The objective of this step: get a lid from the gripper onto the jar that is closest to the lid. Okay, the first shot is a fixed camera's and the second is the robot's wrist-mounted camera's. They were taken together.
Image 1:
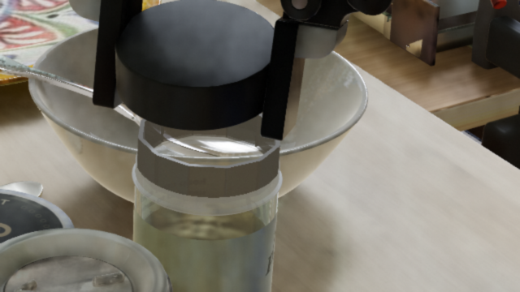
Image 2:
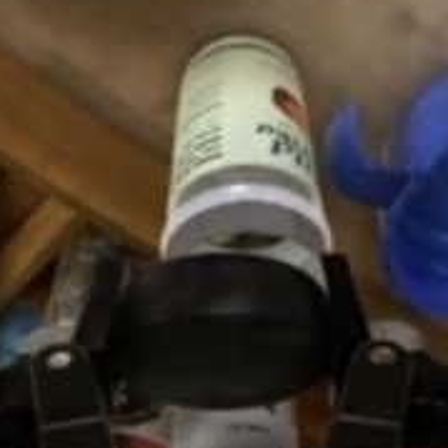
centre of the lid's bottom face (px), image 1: (198, 82)
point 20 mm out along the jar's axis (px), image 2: (249, 350)
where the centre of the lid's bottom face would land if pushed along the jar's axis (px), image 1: (196, 120)
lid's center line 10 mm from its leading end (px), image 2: (222, 349)
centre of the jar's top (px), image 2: (247, 290)
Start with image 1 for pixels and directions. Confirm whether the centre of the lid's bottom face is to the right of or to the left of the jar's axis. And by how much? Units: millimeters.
left, 4 mm
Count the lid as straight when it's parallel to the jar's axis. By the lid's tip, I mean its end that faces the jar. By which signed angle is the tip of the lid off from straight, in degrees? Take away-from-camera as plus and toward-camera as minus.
+9°
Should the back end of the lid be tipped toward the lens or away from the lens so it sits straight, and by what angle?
Away from the lens, 9°
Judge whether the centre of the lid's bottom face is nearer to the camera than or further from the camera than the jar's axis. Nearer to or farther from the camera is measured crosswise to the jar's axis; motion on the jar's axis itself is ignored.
further
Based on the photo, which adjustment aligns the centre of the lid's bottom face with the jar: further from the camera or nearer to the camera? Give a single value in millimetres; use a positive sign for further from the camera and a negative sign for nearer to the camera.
-8
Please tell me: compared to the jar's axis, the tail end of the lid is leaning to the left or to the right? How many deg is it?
left, 2 degrees
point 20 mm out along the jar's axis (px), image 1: (212, 75)
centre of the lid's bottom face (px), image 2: (222, 313)
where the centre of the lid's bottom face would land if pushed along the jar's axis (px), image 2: (222, 274)
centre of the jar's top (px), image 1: (209, 132)
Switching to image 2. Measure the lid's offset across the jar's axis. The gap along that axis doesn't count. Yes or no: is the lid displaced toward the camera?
Yes
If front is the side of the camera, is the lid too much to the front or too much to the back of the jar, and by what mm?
Too much to the front, 7 mm.
